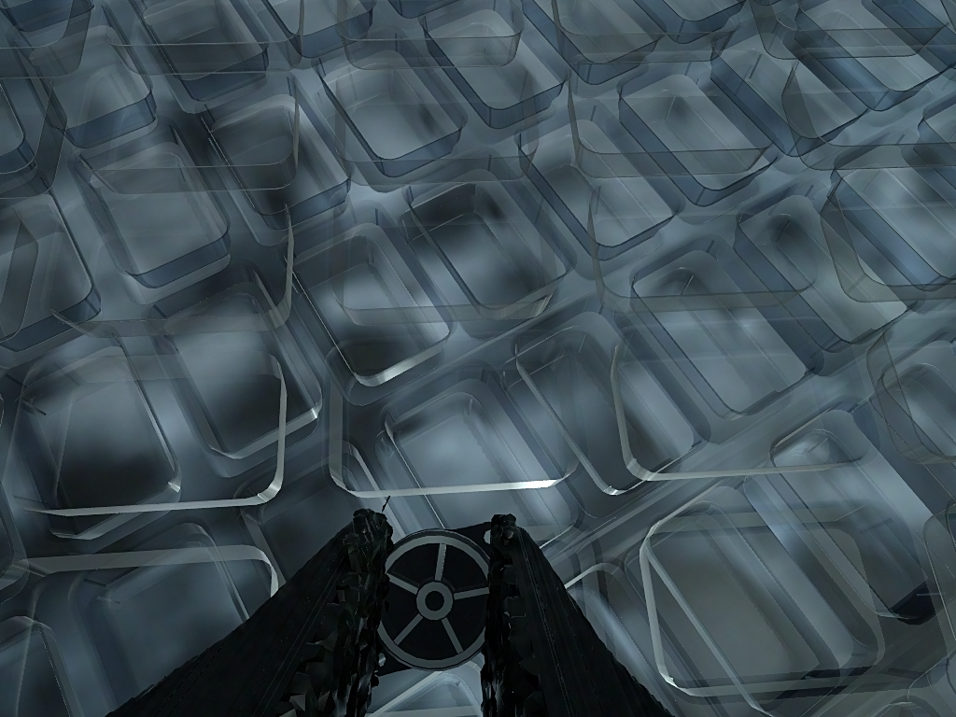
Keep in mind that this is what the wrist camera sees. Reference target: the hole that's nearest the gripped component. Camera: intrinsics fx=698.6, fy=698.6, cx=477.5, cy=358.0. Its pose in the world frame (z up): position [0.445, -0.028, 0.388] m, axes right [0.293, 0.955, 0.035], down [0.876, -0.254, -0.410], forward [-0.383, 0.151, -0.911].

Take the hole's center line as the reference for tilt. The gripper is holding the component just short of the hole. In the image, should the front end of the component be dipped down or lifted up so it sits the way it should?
down
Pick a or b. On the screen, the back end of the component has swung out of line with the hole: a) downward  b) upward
a
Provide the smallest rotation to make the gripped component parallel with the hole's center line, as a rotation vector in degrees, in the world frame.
[-4, -12, 0]
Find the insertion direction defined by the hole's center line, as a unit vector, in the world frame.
[0.00, 0.00, -1.00]
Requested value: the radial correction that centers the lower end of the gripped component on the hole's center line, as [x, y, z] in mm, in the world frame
[4.1, 3.3, 0.0]
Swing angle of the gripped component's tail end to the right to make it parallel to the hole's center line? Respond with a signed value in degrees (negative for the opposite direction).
1
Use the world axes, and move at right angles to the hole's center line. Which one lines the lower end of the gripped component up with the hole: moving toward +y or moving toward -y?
+y
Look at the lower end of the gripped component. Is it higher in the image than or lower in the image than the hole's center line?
Higher
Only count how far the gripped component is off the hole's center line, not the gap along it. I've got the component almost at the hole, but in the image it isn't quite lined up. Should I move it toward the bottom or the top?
bottom
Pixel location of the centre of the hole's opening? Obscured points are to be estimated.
[465, 617]
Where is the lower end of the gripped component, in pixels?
[436, 594]
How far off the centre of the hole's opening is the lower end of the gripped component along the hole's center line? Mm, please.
Hard to tell from nearly end-on: roughly 0 to 9 mm. A look from the side would help.
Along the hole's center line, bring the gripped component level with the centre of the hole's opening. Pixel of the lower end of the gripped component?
[436, 596]
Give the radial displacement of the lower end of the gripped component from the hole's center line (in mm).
5.3 mm
